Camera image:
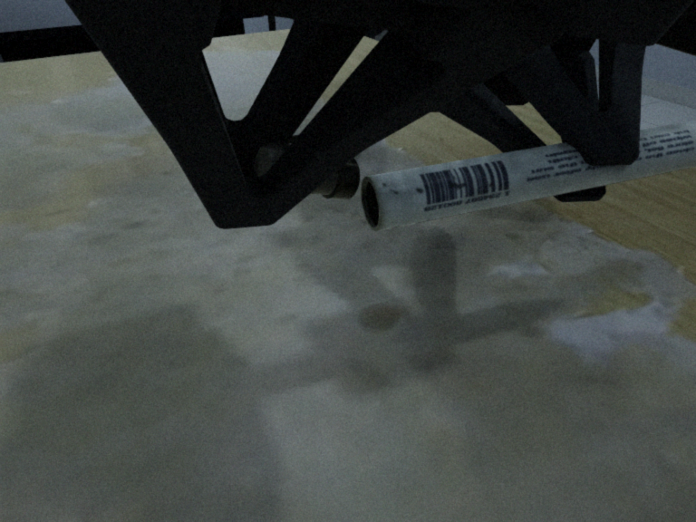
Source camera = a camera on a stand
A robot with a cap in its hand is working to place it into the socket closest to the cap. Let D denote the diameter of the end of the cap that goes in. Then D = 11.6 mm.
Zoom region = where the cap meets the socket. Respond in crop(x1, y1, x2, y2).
crop(230, 50, 440, 260)
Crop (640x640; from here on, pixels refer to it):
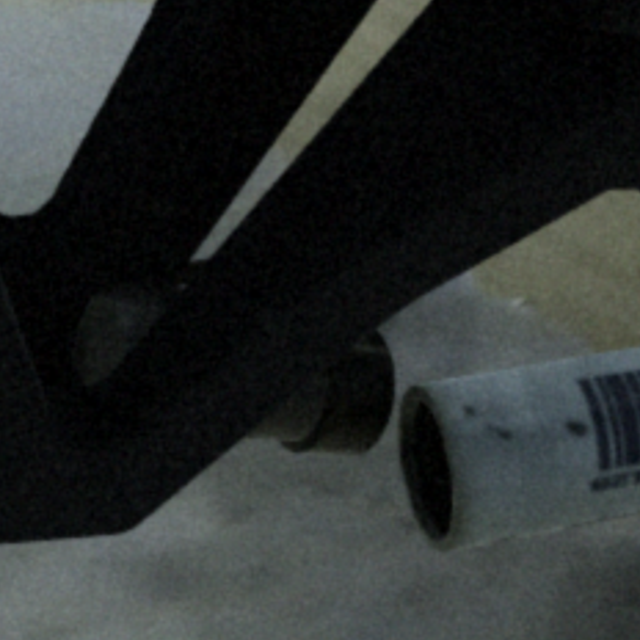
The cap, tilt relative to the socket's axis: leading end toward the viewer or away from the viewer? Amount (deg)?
18° away
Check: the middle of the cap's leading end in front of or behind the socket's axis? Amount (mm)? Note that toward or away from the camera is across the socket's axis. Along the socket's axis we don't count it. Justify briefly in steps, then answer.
Leading end at (360, 390), socket at (425, 470)
Gap along the axis ≈ 2.8 mm
Pushed straight in, it lands at (390, 385)
Its miss has a component of 20.9 px away from the viewer
Scale that way ≈ 3.48 px/mm
Offset = 20.9 / 3.48 = 6.0 mm
So: 6.0 mm behind
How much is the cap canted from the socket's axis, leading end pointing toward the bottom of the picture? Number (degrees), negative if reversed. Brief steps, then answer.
Leading end at (360, 390)
20 mm back along its center line: (152, 371)
If it were straight, that would be at (136, 428)
The difference has a component of 50.5 px toward the top of the picture
At about 12.31 px/mm, that's 50.5 / 12.31 = 4.1 mm
Its rear end leans asin(4.1 / 20) = 12° that way, so its leading end points toward the bottom of the picture
So: 12
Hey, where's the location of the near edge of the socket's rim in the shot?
(449, 468)
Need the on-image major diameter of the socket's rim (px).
142
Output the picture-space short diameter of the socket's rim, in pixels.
44
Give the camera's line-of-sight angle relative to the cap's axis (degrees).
57
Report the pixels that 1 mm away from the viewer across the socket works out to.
3.6
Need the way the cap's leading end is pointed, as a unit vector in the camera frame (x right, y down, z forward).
[0.84, -0.02, 0.55]
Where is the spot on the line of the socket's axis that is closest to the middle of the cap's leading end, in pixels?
(394, 476)
